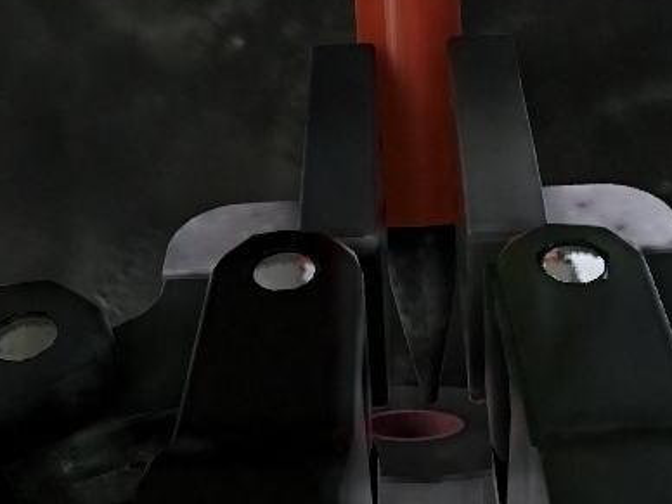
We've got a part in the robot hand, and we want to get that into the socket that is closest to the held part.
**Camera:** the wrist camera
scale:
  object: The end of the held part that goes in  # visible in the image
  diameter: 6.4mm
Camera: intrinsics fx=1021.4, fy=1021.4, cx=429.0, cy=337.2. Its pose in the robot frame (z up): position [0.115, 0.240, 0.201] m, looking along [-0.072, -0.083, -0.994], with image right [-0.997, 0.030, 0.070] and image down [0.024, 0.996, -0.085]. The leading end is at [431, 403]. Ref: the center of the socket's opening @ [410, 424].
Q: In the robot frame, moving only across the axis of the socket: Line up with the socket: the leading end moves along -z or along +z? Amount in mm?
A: 2.0 mm +z
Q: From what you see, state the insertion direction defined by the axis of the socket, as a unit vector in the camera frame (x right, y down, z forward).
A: [0.01, 0.98, 0.20]
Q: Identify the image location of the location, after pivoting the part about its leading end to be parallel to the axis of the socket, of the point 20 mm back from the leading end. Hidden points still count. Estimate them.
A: [429, 241]
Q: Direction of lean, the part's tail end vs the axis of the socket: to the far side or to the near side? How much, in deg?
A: 1° to the far side
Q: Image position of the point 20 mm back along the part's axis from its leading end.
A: [421, 241]
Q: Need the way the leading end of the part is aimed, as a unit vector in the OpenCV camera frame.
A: [0.06, 0.98, 0.19]
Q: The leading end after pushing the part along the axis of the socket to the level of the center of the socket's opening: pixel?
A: [431, 419]
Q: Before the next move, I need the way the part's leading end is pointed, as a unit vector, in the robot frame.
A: [-0.05, 0.96, -0.27]
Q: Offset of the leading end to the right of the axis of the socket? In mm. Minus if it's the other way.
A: +2.6
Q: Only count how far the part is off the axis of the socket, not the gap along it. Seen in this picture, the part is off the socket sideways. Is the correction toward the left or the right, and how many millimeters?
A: Toward the left, 2.6 mm
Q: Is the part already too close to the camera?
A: No
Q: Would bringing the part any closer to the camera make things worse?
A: No
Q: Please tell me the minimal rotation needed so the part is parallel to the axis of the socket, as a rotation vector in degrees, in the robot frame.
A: [-1, -1, -3]
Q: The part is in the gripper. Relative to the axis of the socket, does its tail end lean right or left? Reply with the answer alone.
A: Left
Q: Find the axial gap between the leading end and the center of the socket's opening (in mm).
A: 2.0
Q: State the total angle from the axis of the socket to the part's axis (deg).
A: 3
